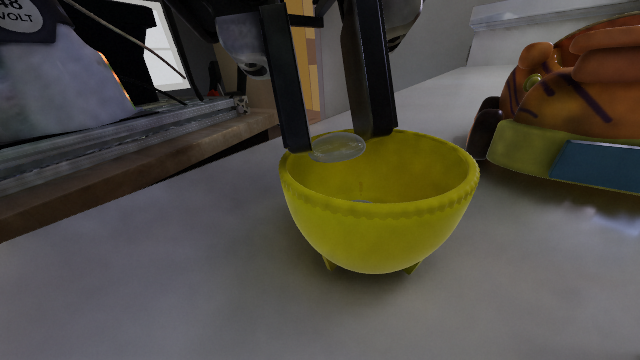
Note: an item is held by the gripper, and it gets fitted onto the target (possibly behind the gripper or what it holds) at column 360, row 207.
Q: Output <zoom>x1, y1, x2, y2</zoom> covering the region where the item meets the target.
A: <zoom>260, 90, 420, 250</zoom>
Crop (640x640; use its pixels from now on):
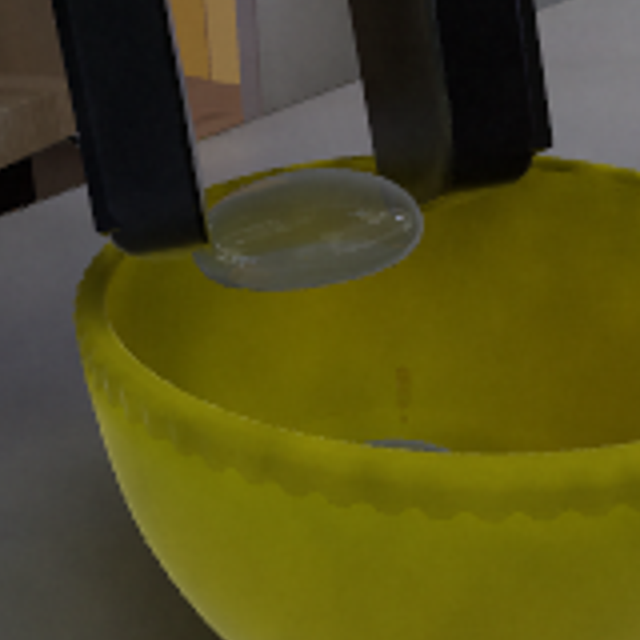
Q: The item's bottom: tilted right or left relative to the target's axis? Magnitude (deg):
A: Right, 6 deg
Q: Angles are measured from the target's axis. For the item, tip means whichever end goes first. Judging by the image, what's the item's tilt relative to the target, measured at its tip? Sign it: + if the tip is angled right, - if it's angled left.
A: 6°
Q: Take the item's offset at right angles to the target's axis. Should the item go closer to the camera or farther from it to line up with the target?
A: Farther
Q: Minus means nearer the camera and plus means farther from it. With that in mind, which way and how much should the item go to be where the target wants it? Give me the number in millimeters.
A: +4 mm
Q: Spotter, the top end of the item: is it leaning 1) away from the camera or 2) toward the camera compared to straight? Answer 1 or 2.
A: 1
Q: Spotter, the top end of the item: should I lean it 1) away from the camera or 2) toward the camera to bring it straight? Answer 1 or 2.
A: 2
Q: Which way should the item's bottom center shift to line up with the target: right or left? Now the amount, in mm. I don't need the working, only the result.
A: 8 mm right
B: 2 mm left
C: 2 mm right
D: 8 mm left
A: A
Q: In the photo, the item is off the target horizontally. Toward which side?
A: The left side
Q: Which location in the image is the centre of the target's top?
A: (401, 469)
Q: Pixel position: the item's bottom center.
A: (308, 265)
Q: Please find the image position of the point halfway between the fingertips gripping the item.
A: (305, 217)
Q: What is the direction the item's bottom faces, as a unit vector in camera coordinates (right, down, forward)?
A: [0.15, 0.93, 0.33]
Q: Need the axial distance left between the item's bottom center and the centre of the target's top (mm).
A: 24 mm
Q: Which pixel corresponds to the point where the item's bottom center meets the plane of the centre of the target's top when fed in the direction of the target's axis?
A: (315, 492)
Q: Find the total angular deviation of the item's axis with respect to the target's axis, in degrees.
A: 12 deg
